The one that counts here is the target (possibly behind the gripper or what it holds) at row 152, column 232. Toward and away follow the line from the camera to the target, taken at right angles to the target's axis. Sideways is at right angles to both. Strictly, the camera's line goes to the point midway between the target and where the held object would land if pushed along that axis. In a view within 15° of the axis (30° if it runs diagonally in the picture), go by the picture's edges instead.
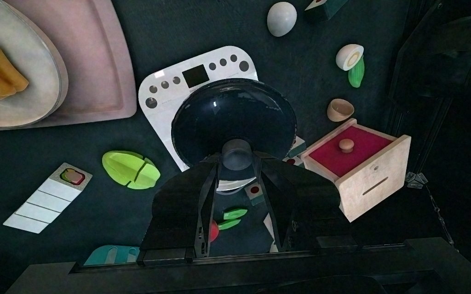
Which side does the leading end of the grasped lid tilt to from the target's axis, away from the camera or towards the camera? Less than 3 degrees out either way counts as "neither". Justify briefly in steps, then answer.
Leading end at [235, 138]
20 mm back along its center line: [236, 152]
If it were straight, that would be at [242, 147]
The difference has a component of 1.7 px away from the camera
At about 0.94 px/mm, that's 1.7 / 0.94 = 1.8 mm
Its tail end leans asin(1.8 / 20) = 5° that way, so its leading end points towards the camera
Final answer: Towards
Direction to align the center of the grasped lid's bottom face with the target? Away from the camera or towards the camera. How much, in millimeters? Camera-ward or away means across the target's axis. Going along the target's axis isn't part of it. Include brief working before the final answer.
Leading end at [235, 138], target at [232, 152]
Gap along the axis ≈ 26.3 mm
Pushed straight on, it lands at [227, 128]
Its miss has a component of 22.1 px towards the camera
Scale that way ≈ 0.75 px/mm
Offset = 22.1 / 0.75 = 29.5 mm
Final answer: 29.5 mm away
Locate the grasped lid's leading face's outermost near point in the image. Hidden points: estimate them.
[199, 87]
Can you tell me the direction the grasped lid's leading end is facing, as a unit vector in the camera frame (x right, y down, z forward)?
[-0.08, -0.66, 0.75]
